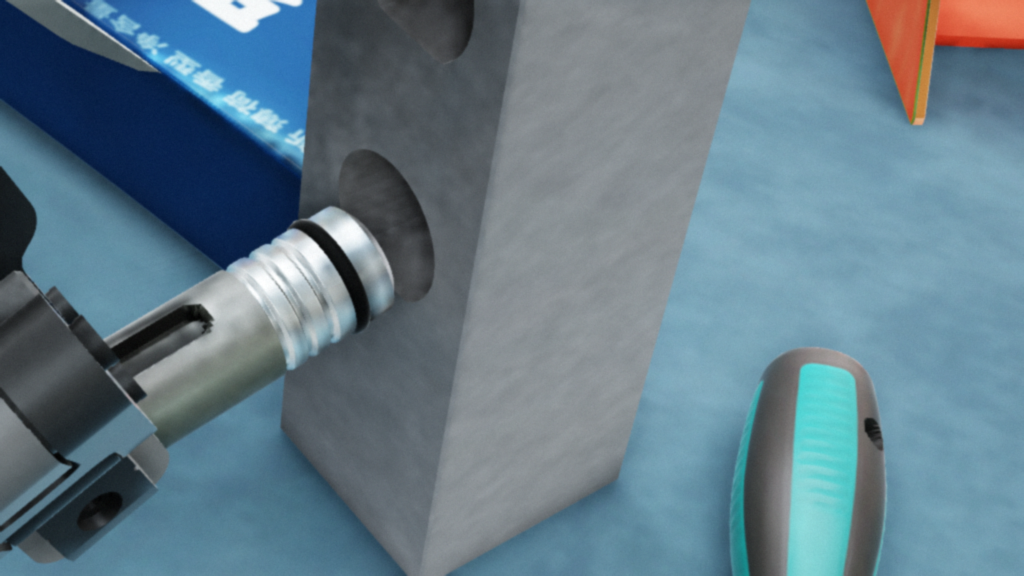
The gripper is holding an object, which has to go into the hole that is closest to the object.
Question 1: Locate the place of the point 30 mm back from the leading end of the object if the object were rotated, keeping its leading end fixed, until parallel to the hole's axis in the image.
(189, 331)
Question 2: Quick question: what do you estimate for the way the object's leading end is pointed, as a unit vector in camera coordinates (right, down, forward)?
[0.78, -0.50, 0.38]
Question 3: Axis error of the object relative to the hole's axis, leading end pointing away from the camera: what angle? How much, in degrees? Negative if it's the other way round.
-8.0
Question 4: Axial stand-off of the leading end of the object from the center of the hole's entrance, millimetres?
3.0 mm
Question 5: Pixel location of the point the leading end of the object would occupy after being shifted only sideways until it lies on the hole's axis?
(368, 233)
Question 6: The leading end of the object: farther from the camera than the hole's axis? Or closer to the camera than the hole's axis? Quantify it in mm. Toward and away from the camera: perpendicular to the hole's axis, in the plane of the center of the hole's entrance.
Farther, 3.1 mm
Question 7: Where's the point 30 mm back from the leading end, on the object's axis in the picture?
(193, 358)
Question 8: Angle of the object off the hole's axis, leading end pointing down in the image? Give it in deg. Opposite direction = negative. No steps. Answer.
-7.1
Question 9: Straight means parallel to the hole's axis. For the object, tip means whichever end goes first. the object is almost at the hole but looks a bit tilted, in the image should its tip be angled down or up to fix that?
its tip should be angled down.
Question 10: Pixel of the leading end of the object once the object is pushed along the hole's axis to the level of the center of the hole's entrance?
(383, 246)
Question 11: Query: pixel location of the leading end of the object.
(366, 253)
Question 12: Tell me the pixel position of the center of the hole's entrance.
(385, 226)
